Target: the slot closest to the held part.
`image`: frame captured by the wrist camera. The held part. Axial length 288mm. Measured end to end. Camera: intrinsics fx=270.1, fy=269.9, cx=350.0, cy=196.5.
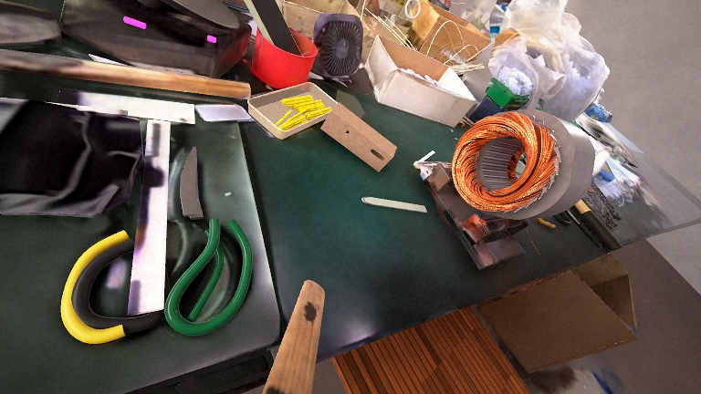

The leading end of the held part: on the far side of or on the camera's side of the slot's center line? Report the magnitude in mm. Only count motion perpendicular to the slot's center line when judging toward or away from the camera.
1.3 mm to the camera's side

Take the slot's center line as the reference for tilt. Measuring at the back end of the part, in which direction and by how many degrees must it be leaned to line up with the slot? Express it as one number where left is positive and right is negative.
+7°

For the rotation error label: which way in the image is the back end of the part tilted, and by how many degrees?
Right, 7°

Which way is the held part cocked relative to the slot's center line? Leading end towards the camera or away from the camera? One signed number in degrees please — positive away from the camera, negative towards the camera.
+28

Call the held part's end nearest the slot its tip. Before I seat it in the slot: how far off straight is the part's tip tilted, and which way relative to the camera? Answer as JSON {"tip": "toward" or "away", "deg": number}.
{"tip": "away", "deg": 28}
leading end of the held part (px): (315, 283)
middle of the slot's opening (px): (377, 154)
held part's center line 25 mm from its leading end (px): (311, 301)
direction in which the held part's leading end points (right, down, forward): [0.03, -0.28, 0.96]
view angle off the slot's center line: 33°

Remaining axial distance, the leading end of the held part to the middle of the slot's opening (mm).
Unclear at this size: roughly 223 to 267 mm. A closer look would settle it.
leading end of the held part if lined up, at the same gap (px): (317, 285)
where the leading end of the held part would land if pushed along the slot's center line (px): (376, 153)
